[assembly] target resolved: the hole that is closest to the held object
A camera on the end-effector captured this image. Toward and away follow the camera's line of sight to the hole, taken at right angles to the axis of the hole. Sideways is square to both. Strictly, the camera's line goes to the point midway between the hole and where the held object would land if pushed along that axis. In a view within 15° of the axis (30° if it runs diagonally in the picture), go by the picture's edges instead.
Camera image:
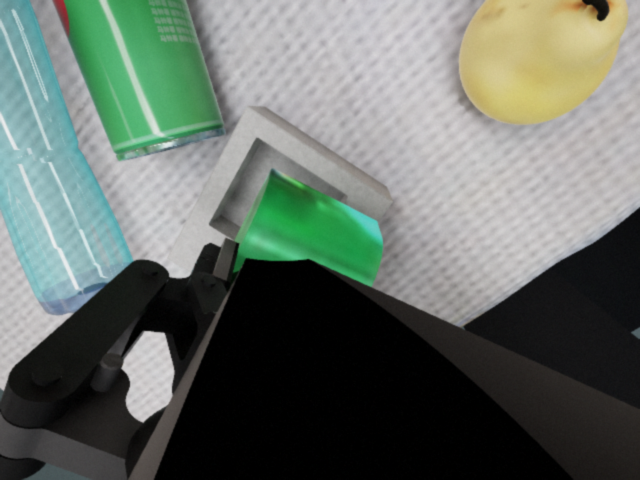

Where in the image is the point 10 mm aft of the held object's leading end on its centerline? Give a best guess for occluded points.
[298, 251]
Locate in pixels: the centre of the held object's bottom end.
[298, 241]
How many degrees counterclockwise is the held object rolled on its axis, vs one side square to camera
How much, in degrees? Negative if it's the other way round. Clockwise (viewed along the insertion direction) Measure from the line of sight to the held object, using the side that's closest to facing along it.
-26
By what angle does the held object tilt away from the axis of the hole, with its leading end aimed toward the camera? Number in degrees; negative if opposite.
7
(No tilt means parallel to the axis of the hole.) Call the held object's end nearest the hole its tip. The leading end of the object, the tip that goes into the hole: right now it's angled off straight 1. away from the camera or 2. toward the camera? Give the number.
2
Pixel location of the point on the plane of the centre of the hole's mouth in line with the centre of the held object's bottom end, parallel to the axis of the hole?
[305, 226]
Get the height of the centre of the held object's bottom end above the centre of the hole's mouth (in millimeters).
28.6 mm
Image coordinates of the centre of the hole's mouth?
[276, 210]
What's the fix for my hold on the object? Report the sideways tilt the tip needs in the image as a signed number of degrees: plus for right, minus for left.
12°
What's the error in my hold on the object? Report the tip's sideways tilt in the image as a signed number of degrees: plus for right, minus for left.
-12°
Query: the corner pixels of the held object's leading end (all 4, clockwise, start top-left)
[271, 167], [378, 221], [320, 302], [223, 261]
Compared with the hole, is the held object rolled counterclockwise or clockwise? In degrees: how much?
Counterclockwise, 3°
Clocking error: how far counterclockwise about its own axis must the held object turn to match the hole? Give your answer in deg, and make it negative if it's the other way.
-3
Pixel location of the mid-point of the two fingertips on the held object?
[290, 286]
